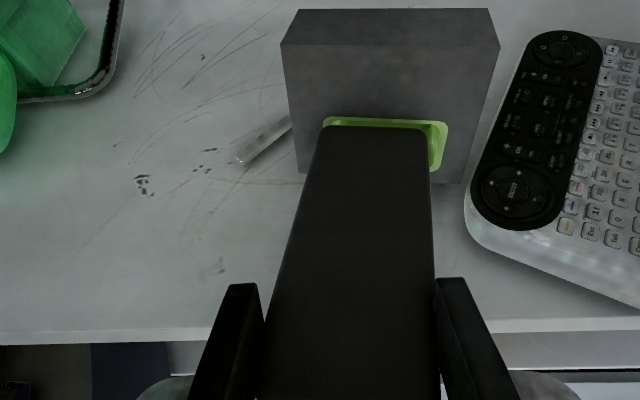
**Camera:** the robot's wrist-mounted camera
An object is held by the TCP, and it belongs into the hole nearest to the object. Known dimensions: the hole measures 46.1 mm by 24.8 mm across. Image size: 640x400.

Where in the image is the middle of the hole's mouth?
[382, 145]
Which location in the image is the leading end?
[372, 145]
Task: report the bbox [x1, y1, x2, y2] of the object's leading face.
[325, 122, 423, 167]
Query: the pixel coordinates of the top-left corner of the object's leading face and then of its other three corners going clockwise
[325, 122], [423, 126], [417, 167], [327, 162]
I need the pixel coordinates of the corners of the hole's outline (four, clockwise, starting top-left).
[329, 119], [441, 124], [432, 169], [331, 163]
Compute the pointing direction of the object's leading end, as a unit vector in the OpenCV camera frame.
[0.17, -0.72, 0.68]
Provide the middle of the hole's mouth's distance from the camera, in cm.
16.8 cm
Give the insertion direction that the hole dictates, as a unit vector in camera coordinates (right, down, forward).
[0.17, -0.73, 0.66]
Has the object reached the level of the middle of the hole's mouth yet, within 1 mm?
yes
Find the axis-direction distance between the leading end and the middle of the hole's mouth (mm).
1.0
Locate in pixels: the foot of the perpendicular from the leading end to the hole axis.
[382, 146]
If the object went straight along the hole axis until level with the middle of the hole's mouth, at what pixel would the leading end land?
[372, 144]
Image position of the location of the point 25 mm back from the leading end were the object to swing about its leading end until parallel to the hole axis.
[367, 185]
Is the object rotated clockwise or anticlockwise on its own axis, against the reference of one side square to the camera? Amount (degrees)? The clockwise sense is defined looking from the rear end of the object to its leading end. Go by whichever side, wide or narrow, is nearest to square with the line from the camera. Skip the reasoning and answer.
3.4 deg anticlockwise
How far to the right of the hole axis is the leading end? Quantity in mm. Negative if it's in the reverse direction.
-4.4
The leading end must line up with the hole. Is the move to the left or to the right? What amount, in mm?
4.4 mm right
